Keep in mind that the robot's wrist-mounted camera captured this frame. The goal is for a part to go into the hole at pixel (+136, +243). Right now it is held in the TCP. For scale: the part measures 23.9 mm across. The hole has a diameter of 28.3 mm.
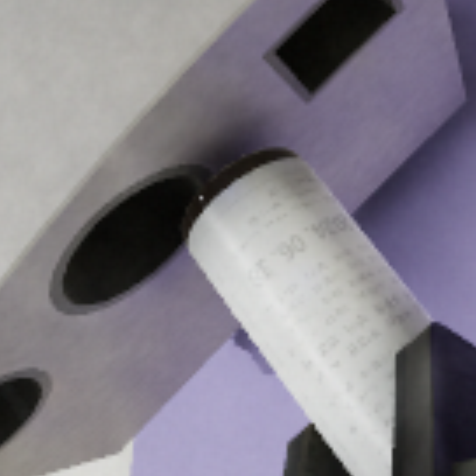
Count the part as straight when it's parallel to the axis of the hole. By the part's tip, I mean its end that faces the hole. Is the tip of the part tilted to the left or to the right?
The tip is tilted to the right.

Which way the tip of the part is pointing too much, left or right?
It points too much to the right.

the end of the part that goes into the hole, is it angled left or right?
right

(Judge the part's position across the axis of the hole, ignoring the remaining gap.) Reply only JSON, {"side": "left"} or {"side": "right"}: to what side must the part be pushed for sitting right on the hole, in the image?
{"side": "left"}

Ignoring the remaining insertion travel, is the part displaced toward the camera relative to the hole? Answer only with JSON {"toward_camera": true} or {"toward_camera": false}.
{"toward_camera": false}

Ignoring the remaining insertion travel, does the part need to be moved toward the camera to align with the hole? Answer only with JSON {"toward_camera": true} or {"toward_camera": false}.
{"toward_camera": true}
